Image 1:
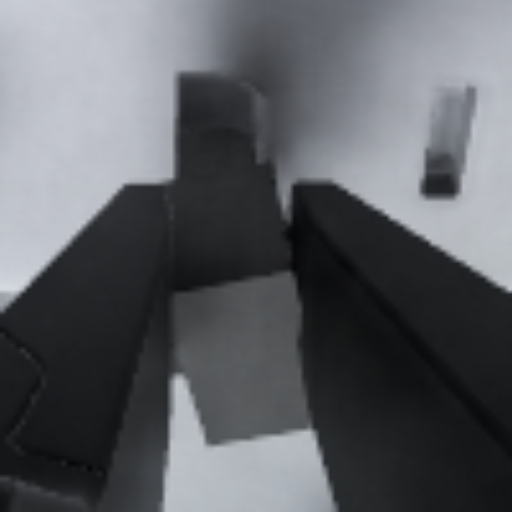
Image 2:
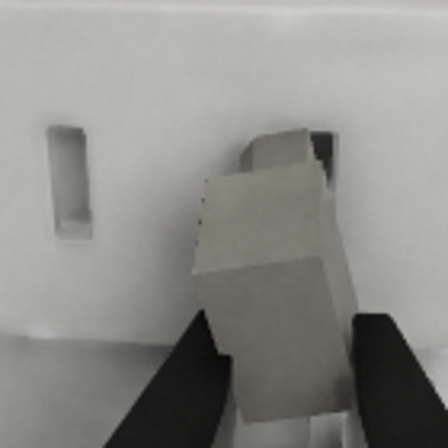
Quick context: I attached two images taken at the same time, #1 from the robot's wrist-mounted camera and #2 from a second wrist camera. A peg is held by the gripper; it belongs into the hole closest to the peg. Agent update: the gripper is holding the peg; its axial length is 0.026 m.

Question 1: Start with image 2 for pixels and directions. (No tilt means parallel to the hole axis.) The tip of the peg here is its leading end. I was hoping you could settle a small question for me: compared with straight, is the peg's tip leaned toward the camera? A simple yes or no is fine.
Yes

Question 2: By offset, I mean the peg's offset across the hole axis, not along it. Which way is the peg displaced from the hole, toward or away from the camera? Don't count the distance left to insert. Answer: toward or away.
toward

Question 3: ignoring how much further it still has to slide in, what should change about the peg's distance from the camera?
make it farther
